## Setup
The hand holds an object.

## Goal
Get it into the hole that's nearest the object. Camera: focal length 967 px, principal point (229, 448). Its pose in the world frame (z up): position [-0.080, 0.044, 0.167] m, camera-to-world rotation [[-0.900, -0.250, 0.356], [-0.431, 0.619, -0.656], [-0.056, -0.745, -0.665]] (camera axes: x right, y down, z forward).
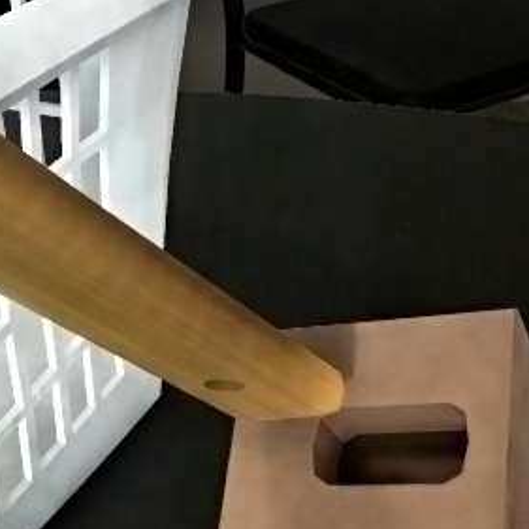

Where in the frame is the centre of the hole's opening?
(387, 444)

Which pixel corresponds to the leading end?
(292, 399)

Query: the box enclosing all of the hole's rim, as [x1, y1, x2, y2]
[313, 402, 468, 485]

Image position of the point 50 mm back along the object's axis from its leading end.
(90, 273)

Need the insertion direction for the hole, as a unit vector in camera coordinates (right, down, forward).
[0.43, 0.36, 0.83]

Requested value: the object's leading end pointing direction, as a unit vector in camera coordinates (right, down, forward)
[0.50, 0.24, 0.83]

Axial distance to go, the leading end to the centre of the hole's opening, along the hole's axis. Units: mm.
6.6 mm

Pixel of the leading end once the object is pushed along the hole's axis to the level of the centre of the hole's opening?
(307, 416)

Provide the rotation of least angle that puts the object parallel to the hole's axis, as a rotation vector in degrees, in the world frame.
[8, -2, 0]

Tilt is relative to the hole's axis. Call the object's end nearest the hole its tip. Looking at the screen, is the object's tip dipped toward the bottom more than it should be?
No

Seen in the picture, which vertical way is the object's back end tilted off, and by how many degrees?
Down, 7°

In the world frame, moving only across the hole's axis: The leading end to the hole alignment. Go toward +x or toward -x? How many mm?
-x, 14.3 mm

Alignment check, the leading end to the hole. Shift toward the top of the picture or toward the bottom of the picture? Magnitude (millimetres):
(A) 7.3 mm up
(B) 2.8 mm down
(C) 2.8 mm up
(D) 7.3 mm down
D

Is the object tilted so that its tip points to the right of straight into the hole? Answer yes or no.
yes

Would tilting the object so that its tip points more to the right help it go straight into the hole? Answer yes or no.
no

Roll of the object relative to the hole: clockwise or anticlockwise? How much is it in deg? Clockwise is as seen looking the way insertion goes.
0 deg

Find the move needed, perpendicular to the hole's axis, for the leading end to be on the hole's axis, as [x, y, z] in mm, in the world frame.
[-14.3, 3.1, 1.3]

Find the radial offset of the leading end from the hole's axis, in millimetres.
14.7 mm
